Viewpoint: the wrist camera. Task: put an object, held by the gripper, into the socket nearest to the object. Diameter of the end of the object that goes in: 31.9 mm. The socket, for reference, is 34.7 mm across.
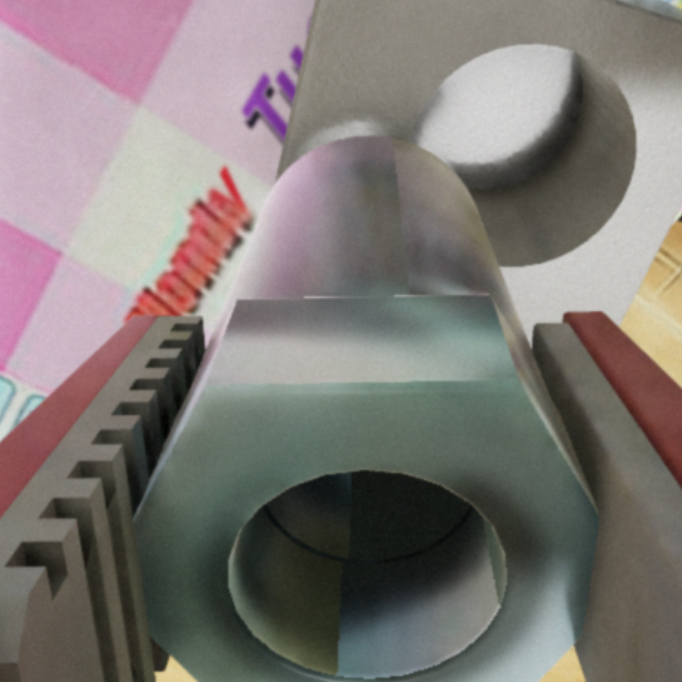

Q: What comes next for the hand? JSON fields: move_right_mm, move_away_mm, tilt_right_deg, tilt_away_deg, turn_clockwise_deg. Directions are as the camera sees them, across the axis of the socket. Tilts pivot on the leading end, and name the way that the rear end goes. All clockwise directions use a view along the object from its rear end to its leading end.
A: {"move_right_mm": 24.1, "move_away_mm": -2.1, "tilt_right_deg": -1, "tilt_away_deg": 4, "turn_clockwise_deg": 0}
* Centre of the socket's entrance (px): (520, 164)
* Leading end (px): (369, 248)
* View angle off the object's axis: 21°
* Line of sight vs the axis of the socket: 21°
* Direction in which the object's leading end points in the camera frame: [-0.01, -0.46, 0.89]
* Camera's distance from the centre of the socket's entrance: 12.3 cm
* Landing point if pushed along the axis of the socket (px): (370, 211)
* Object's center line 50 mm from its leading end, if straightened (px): (363, 489)
